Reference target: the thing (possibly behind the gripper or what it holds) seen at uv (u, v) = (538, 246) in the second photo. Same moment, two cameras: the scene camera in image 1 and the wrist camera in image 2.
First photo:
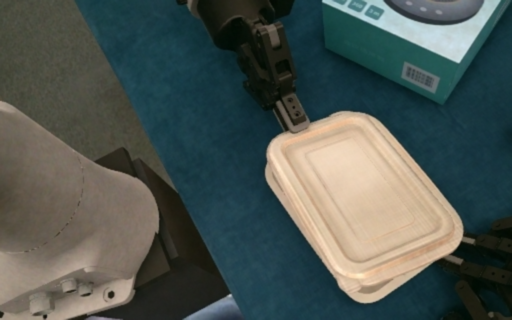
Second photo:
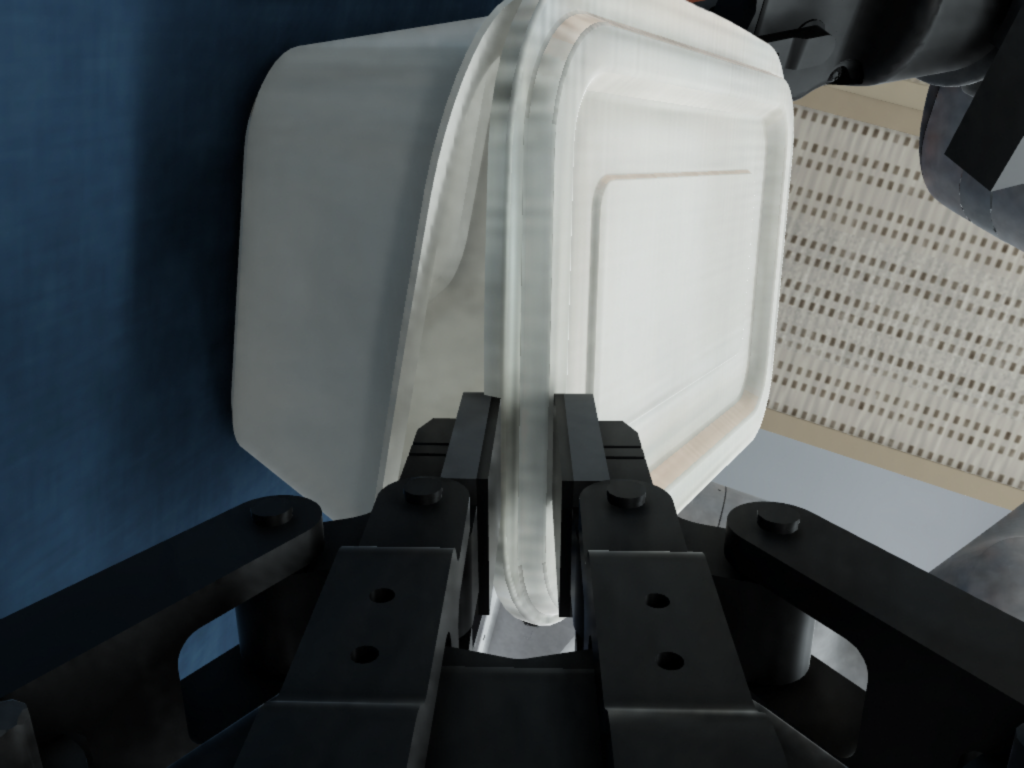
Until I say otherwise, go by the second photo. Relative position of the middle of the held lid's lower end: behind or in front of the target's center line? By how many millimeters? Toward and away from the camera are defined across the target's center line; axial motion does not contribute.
0.5 mm behind
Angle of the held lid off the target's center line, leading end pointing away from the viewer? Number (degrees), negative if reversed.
17
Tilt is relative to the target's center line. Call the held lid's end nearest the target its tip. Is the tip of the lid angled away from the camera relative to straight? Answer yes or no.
yes
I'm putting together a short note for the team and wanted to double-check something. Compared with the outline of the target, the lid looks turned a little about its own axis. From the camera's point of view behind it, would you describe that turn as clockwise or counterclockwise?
Clockwise
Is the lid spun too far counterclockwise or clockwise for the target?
Clockwise
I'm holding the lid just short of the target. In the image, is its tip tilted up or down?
Down
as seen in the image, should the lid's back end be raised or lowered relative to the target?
it should be lowered.
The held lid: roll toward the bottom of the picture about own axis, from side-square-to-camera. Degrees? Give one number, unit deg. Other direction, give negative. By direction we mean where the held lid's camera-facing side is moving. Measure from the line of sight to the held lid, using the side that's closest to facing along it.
8
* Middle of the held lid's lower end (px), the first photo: (356, 187)
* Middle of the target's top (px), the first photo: (354, 198)
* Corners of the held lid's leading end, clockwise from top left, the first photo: (255, 143), (366, 106), (480, 242), (343, 300)
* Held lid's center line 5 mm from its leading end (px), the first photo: (357, 184)
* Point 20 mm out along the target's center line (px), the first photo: (355, 192)
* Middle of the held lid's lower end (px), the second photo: (672, 282)
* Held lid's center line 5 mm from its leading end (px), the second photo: (691, 284)
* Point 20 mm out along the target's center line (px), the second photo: (611, 268)
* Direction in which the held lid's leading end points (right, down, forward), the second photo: [-0.87, -0.14, 0.47]
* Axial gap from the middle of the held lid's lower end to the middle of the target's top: 36.0 mm
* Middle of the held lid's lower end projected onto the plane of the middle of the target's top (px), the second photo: (540, 242)
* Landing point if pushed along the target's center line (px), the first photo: (356, 198)
